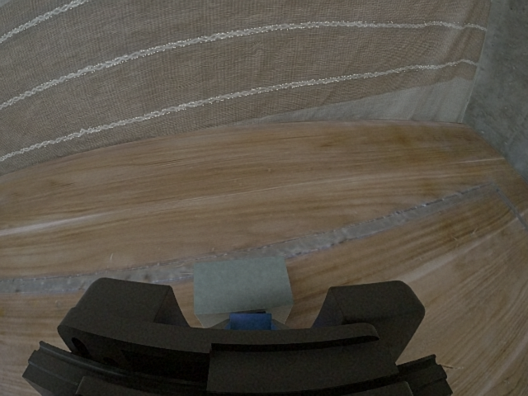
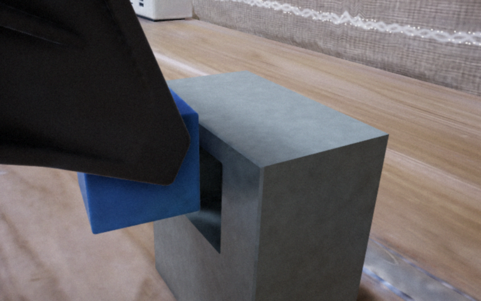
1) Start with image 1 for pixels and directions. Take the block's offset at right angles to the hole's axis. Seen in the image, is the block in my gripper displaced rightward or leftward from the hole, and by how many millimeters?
Rightward, 0.8 mm

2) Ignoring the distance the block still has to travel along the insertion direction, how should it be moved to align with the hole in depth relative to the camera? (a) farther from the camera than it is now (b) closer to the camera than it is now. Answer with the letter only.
a

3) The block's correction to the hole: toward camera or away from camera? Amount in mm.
Away from camera, 14.1 mm.

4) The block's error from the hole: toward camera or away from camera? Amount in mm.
Toward camera, 14.1 mm.

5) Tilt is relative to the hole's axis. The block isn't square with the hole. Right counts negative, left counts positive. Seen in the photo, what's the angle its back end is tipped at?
7°

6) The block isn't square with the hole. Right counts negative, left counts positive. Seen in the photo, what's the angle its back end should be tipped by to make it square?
-7°

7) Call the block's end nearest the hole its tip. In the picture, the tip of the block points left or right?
right
